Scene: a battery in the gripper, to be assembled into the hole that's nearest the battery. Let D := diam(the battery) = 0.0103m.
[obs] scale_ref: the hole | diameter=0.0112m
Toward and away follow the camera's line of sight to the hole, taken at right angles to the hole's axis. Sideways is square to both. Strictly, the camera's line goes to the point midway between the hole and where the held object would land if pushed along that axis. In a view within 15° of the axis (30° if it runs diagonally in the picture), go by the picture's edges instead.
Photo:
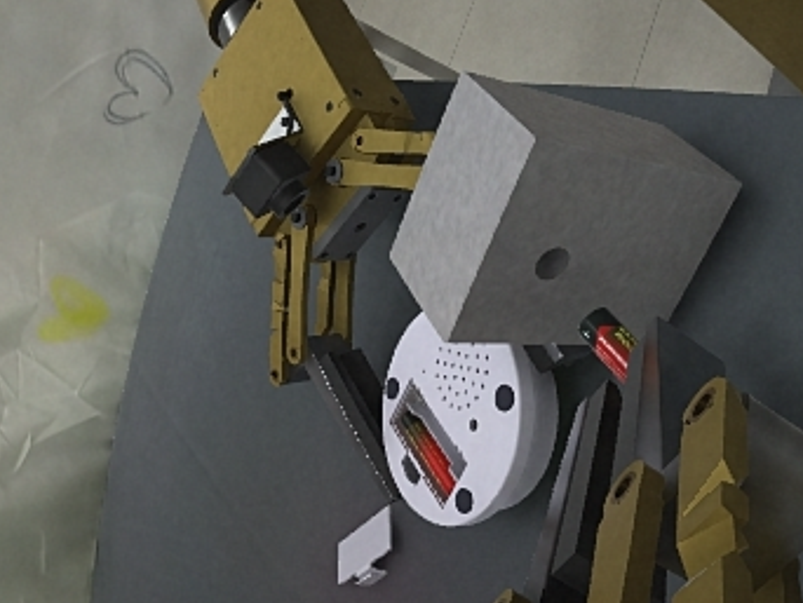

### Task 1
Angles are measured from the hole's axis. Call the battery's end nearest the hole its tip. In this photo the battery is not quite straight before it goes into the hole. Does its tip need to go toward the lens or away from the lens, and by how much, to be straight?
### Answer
Away from the lens, 12°
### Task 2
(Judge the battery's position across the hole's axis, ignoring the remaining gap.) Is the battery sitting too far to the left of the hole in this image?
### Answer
Yes
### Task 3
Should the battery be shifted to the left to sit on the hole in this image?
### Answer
No
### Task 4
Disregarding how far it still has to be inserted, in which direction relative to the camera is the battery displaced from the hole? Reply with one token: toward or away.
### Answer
away
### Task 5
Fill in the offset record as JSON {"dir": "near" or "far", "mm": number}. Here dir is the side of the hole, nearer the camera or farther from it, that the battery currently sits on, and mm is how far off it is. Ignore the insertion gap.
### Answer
{"dir": "far", "mm": 3.8}
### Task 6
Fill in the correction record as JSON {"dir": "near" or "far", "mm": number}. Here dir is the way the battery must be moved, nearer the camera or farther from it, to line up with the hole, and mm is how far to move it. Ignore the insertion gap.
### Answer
{"dir": "near", "mm": 3.8}
